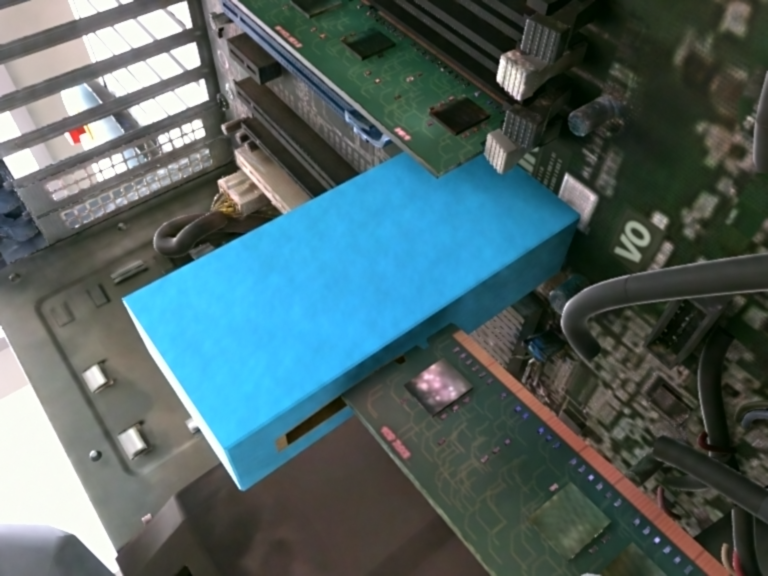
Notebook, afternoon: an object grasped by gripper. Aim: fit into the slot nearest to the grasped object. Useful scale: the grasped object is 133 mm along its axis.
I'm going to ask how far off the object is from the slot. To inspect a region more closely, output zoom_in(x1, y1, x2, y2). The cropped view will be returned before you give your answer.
zoom_in(140, 126, 590, 576)
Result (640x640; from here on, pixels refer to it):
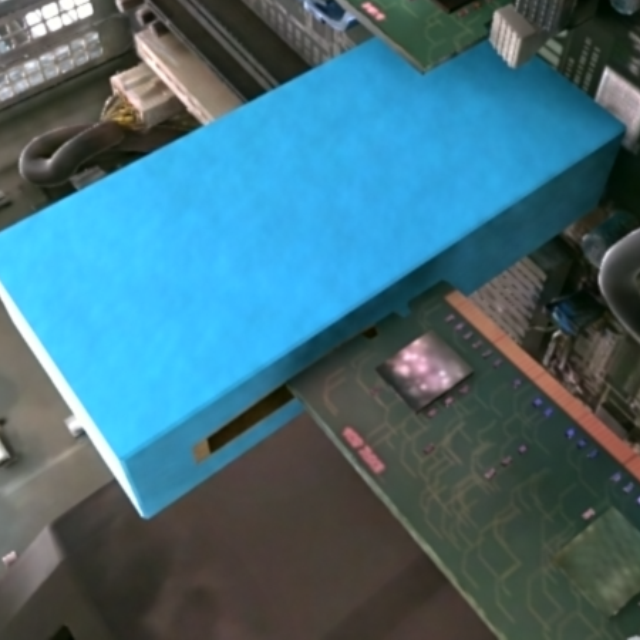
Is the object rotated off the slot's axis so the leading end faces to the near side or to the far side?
far side
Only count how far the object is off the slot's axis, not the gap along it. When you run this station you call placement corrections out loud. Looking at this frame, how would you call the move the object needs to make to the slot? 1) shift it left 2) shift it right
1
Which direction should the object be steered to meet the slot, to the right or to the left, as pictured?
It should be steered to the left.
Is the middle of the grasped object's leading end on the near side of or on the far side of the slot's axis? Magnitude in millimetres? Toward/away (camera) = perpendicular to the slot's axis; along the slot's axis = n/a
near side, 2.9 mm
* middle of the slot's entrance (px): (301, 382)
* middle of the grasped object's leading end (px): (368, 329)
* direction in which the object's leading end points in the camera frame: [-0.60, -0.58, 0.56]
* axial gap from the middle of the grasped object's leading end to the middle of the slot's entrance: 2.0 mm
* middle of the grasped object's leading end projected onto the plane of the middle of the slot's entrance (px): (360, 321)
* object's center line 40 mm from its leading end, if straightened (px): (555, 535)
